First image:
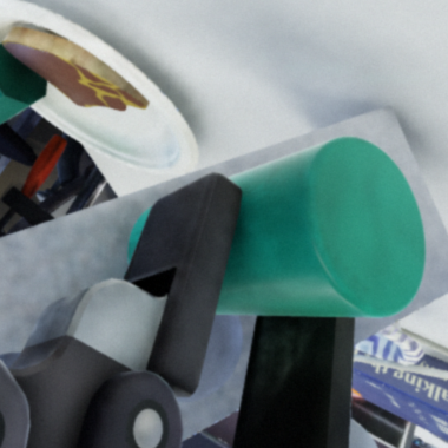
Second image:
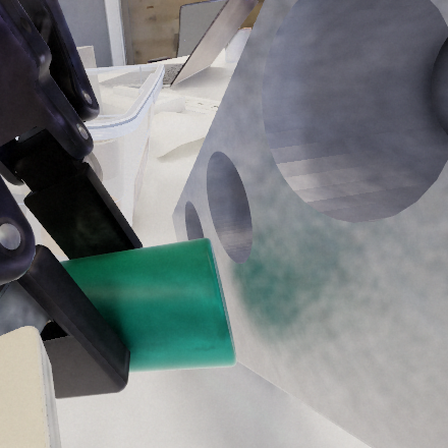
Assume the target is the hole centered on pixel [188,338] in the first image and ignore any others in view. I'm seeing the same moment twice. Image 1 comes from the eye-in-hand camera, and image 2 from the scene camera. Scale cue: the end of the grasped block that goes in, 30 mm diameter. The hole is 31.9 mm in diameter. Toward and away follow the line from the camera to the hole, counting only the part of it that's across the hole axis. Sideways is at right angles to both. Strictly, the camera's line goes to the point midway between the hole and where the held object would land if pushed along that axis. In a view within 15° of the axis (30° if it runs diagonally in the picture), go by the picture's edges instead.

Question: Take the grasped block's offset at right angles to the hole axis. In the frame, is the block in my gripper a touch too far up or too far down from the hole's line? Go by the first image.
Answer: up
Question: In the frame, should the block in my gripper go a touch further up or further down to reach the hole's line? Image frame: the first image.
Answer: down
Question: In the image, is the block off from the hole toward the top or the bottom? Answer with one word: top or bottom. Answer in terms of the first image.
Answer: top
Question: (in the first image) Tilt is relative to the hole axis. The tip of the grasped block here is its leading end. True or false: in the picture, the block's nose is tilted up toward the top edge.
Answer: False
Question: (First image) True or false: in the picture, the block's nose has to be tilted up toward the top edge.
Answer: True
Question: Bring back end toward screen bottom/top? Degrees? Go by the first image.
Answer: Toward screen bottom, 7°
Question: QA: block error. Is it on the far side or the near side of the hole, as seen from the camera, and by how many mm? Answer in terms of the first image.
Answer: Near side, 9.9 mm
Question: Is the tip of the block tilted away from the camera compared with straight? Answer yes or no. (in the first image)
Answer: no
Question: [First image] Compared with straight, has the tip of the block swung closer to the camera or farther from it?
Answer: closer
